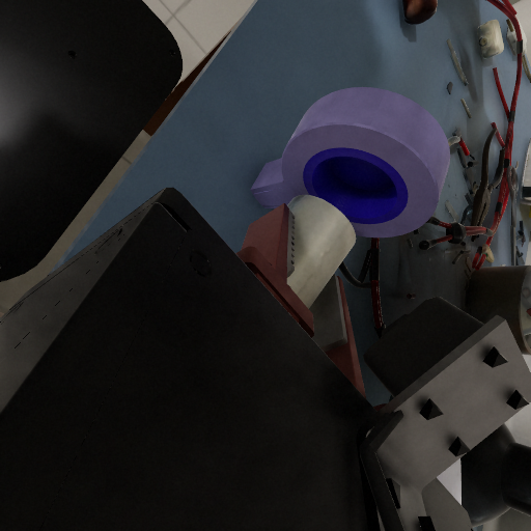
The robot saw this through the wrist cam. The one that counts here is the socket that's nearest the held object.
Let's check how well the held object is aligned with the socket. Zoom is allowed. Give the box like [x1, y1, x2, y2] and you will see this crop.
[250, 130, 460, 340]
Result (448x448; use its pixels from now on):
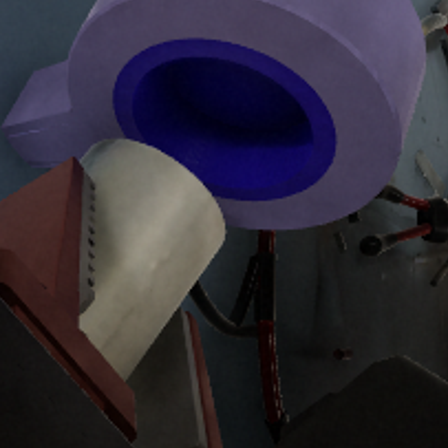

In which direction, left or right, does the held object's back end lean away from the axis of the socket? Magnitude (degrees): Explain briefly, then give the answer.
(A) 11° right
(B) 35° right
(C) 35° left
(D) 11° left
Leading end at [154, 198]
20 mm back along its center line: [103, 264]
If it were straight, that would be at [120, 271]
The difference has a component of 17.9 px left
At about 4.69 px/mm, that's 17.9 / 4.69 = 3.8 mm
Its back end leans asin(3.8 / 20) = 11° that way, so its leading end points right
Answer: D

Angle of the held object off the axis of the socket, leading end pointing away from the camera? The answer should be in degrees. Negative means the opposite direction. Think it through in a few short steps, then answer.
Leading end at [154, 198]
20 mm back along its center line: [103, 264]
If it were straight, that would be at [120, 271]
The difference has a component of 1.9 px away from the camera
At about 2.12 px/mm, that's 1.9 / 2.12 = 0.9 mm
Its back end leans asin(0.9 / 20) = 3° that way, so its leading end points toward the camera
Answer: -3

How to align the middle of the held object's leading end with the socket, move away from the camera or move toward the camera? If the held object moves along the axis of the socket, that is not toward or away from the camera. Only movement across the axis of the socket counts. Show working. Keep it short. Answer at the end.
Leading end at [154, 198], socket at [218, 128]
Gap along the axis ≈ 9.1 mm
Pushed straight in, it lands at [168, 167]
Its miss has a component of 55.0 px away from the camera
Scale that way ≈ 2.89 px/mm
Offset = 55.0 / 2.89 = 19.0 mm
Answer: toward

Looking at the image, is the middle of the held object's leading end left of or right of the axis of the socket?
left

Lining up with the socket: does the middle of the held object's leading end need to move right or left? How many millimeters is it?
right, 6.2 mm
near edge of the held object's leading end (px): [171, 155]
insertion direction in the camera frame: [0.42, -0.82, 0.39]
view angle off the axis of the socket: 51°
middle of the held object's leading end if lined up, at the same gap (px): [203, 162]
